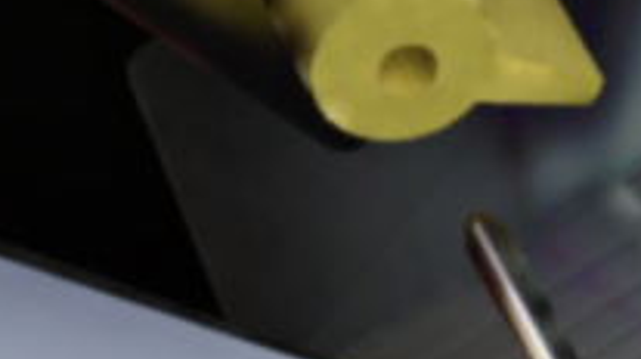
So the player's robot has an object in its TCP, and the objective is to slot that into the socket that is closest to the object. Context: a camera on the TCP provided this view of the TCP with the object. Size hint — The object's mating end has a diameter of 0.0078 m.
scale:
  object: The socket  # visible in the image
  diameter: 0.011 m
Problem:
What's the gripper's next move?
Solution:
Swing the object's back end 7° further from the camera, pivoting on its leading end. Move the object 1.5 mm to the right. Then push it straight in.
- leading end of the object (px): (476, 220)
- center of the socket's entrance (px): (407, 70)
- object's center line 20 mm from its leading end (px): (523, 307)
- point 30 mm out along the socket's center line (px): (479, 206)
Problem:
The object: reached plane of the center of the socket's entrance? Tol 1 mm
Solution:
no
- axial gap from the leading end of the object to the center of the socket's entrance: 31.6 mm
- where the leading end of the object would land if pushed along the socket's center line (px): (401, 77)
